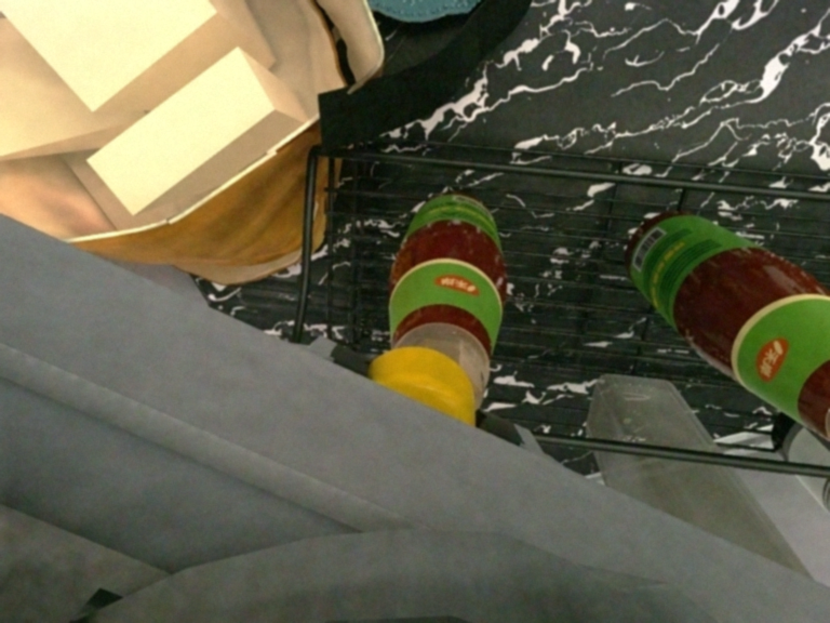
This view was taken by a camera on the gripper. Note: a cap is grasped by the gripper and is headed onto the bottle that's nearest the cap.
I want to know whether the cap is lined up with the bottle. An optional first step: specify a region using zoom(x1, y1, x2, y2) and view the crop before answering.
zoom(320, 270, 580, 530)
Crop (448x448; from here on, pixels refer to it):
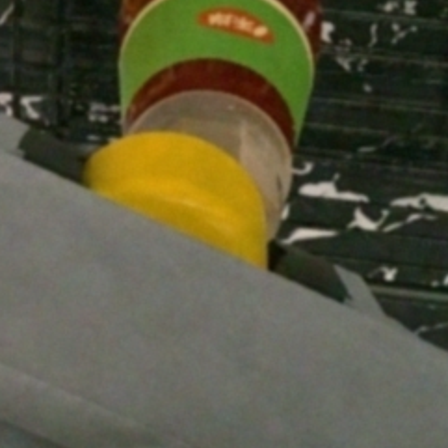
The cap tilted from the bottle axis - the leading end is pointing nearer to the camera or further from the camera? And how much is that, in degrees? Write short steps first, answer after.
Leading end at (164, 221)
10 mm back along its center line: (158, 258)
If it were straight, that would be at (158, 259)
The difference has a component of 1.0 px nearer to the camera
At about 5.85 px/mm, that's 1.0 / 5.85 = 0.2 mm
Its tail end leans asin(0.2 / 10) = 1° that way, so its leading end points further from the camera
Final answer: further, 1°
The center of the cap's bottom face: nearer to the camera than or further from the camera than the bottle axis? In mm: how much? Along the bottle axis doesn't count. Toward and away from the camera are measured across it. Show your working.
Leading end at (164, 221), bottle at (199, 227)
Gap along the axis ≈ 2.7 mm
Pushed straight on, it lands at (166, 212)
Its miss has a component of 9.6 px nearer to the camera
Scale that way ≈ 5.46 px/mm
Offset = 9.6 / 5.46 = 1.8 mm
Final answer: nearer, 1.8 mm
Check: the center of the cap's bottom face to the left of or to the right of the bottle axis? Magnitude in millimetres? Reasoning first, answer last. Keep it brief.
Leading end at (164, 221), bottle at (199, 227)
Gap along the axis ≈ 2.7 mm
Pushed straight on, it lands at (166, 212)
Its miss has a component of 34.6 px to the left
Scale that way ≈ 6.37 px/mm
Offset = 34.6 / 6.37 = 5.4 mm
Final answer: left, 5.4 mm
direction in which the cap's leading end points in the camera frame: [0.10, -0.37, 0.93]
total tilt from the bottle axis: 1°
